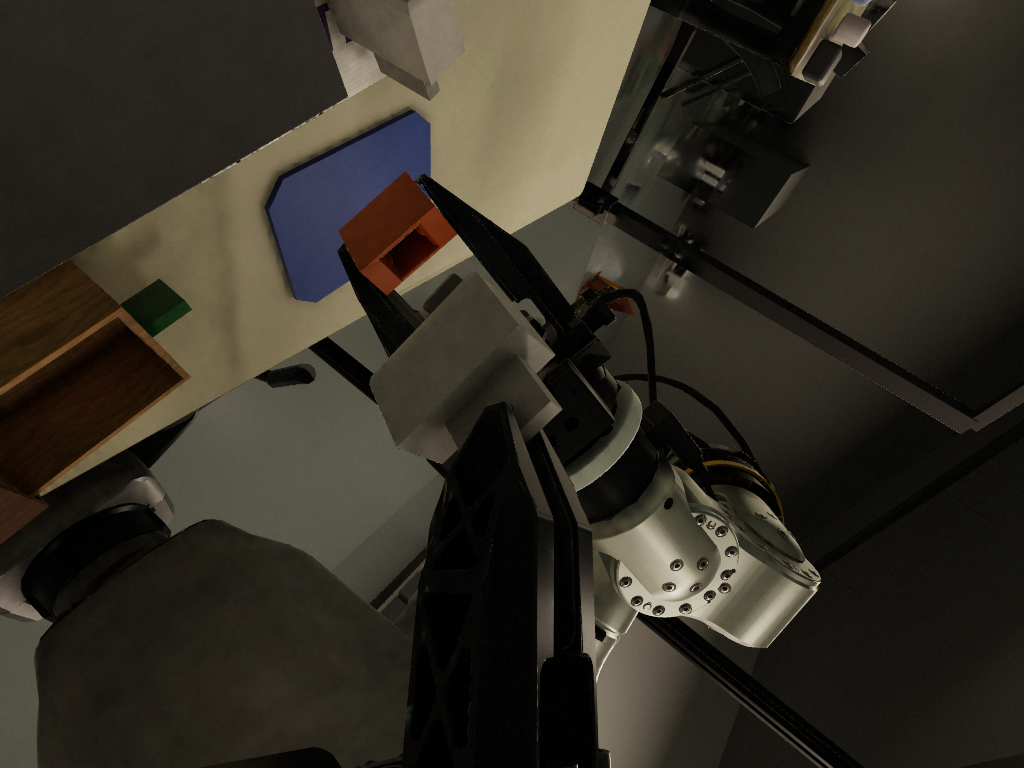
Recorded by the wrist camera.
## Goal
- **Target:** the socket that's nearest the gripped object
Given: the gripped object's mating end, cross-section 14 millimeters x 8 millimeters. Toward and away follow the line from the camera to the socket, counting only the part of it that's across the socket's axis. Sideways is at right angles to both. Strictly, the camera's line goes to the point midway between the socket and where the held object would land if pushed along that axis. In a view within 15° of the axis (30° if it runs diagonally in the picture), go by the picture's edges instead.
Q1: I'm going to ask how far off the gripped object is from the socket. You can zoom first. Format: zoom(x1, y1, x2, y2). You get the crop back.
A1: zoom(300, 140, 560, 400)
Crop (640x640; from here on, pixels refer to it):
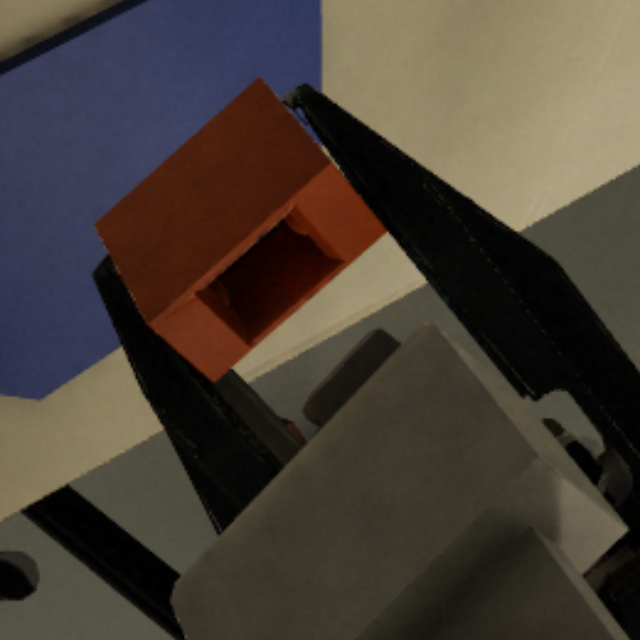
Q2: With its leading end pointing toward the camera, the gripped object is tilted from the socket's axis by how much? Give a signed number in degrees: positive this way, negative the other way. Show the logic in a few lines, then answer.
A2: If it were straight, the gripped object would be seen about 39° from end-on
It's seen about 39° from end-on
Its rear end leans 39 - 39 = 0°
=> 0
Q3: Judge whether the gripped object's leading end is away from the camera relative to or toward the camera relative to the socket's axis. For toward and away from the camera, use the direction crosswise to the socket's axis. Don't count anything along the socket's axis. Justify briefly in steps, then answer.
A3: Leading end at (352, 372), socket at (270, 276)
Gap along the axis ≈ 24.1 mm
Pushed straight in, it lands at (288, 276)
Its miss has a component of 10.2 px away from the camera
Scale that way ≈ 6.5 px/mm
Offset = 10.2 / 6.5 = 1.6 mm
=> away
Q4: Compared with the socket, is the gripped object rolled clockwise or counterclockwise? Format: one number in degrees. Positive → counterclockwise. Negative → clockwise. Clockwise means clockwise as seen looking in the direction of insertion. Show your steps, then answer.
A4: Across its leading end, its midline runs from (318, 408) to (387, 335)
Matched to the socket, that would run from (314, 405) to (391, 338)
So it's rolled about 7° counterclockwise
=> 7
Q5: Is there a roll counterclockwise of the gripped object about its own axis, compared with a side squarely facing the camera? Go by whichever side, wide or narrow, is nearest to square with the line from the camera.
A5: yes
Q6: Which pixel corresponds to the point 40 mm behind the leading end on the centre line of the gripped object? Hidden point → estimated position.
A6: (493, 576)
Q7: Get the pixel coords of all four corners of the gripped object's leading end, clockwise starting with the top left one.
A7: (370, 321), (404, 348), (335, 420), (300, 396)
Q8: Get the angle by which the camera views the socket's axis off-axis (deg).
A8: 34°
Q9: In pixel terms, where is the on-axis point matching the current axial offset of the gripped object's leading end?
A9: (333, 372)
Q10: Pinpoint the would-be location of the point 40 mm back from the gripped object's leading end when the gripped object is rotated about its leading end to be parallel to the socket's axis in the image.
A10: (489, 577)
